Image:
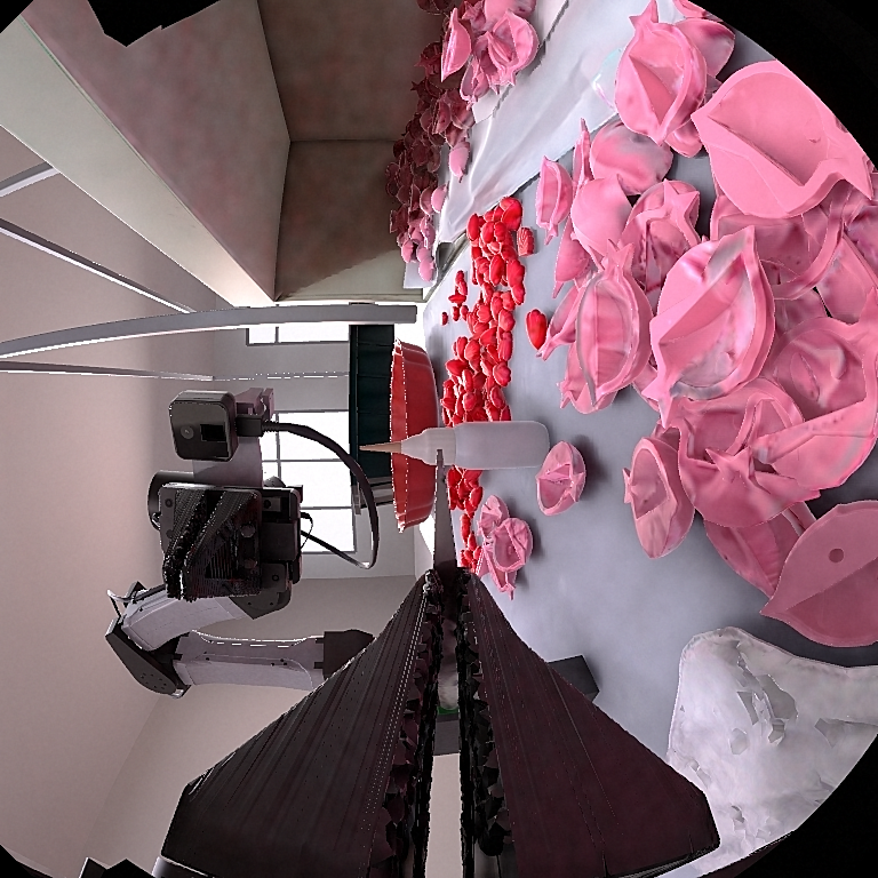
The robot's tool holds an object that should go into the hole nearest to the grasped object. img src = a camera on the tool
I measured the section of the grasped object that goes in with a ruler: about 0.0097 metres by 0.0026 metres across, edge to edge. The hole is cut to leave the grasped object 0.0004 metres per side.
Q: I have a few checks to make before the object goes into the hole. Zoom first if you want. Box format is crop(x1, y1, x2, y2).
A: crop(410, 630, 530, 750)
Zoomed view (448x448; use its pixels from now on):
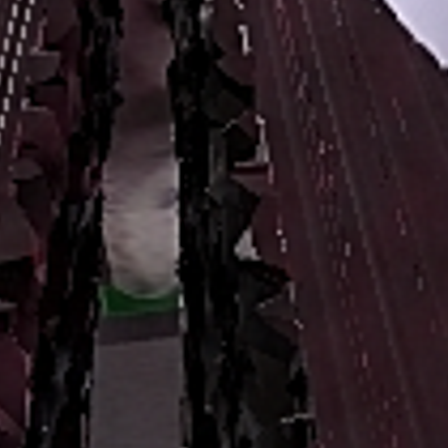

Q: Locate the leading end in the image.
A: (155,288)

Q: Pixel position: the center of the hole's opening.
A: (155,295)

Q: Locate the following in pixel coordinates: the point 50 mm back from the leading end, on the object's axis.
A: (144,64)

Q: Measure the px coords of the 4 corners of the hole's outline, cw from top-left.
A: (103,287), (201,275), (207,302), (108,314)

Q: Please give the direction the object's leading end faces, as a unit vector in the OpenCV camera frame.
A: [0.04, 0.86, 0.51]

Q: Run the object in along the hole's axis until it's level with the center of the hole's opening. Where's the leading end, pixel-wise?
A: (154,295)

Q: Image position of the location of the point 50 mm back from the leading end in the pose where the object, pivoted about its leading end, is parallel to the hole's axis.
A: (208,20)

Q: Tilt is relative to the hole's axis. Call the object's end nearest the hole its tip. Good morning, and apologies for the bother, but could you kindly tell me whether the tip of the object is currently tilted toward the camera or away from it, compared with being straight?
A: Away

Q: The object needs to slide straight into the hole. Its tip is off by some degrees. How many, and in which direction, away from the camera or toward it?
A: 6 degrees, away from the camera.

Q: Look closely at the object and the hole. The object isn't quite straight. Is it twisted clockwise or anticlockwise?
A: clockwise

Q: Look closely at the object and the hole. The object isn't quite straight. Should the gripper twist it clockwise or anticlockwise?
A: anticlockwise

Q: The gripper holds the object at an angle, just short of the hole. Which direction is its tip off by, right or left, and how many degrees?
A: Right, 5 degrees

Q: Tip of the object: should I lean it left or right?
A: Left.
